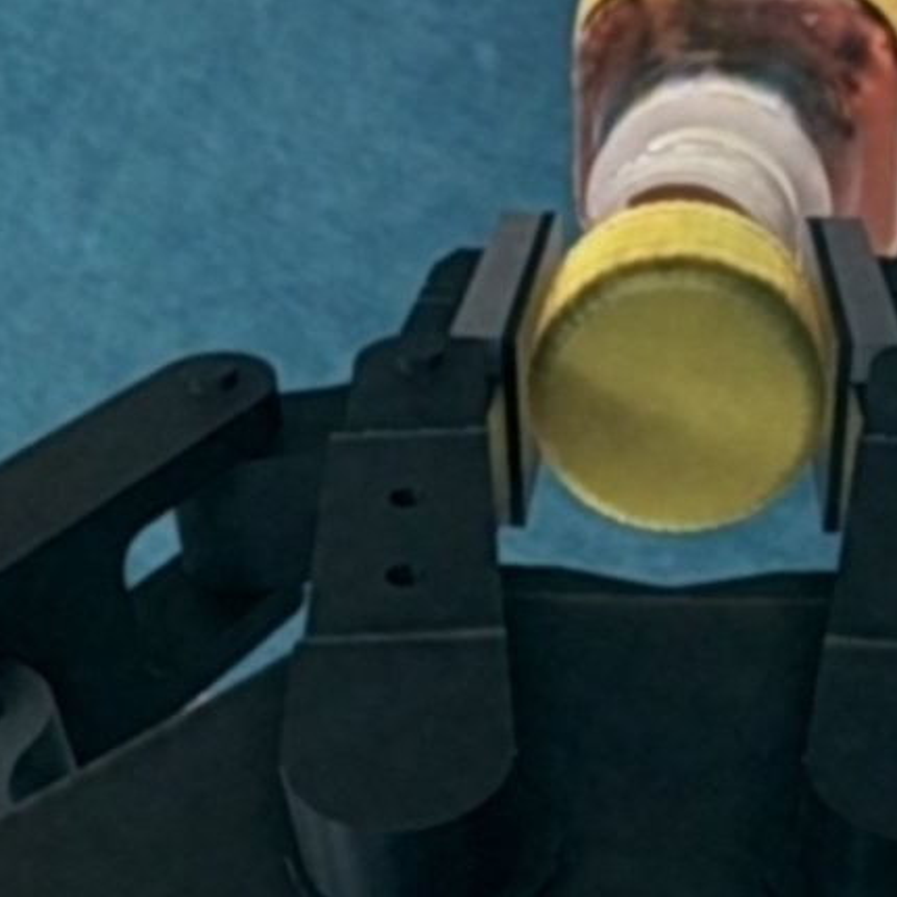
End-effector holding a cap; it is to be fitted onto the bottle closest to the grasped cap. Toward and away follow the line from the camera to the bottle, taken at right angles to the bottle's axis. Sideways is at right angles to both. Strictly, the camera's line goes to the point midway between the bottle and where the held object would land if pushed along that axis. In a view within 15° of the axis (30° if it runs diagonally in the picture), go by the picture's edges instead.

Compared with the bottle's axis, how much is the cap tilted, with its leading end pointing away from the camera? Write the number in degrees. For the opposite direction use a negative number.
5

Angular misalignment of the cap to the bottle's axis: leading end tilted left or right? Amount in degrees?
7 deg left

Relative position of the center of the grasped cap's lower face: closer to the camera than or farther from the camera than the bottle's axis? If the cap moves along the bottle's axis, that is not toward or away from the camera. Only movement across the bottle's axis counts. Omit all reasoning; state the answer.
farther

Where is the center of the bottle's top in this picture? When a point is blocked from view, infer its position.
[684, 265]

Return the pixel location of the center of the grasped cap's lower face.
[679, 326]

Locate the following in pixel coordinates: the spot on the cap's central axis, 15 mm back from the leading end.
[677, 382]

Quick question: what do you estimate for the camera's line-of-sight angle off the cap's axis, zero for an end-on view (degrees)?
23

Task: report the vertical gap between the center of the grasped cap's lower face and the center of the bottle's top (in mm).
12.8

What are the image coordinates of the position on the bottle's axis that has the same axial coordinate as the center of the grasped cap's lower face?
[666, 307]

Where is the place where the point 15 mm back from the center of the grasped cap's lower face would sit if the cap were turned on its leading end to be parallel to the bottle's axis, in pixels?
[655, 386]

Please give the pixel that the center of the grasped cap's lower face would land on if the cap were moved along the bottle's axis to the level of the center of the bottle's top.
[696, 283]
